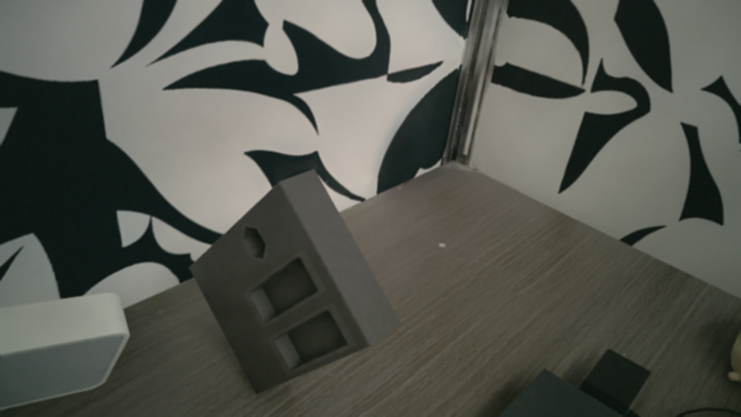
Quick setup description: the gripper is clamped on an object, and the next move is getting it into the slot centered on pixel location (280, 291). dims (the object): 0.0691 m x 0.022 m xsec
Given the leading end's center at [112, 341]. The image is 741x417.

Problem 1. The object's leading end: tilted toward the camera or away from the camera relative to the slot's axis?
toward
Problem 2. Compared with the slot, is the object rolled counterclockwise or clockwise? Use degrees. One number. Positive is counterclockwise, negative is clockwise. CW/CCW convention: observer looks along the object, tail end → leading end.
11
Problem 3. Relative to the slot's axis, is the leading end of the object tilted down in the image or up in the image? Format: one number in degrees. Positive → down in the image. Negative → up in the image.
16
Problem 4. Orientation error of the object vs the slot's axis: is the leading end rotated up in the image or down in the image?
down
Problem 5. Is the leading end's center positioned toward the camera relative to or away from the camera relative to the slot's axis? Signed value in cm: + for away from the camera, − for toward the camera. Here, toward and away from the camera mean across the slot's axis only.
0.13
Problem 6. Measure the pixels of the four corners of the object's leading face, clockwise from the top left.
[121, 292], [132, 333], [104, 384], [95, 347]
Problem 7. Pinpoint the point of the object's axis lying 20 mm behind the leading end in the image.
[69, 349]
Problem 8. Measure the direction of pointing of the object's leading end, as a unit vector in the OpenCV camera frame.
[0.78, -0.06, 0.62]
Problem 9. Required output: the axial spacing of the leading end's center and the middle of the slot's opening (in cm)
10.00
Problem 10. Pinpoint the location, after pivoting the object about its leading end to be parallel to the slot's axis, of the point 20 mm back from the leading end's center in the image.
[73, 359]
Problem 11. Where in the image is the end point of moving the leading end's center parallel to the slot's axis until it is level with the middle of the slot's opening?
[267, 267]
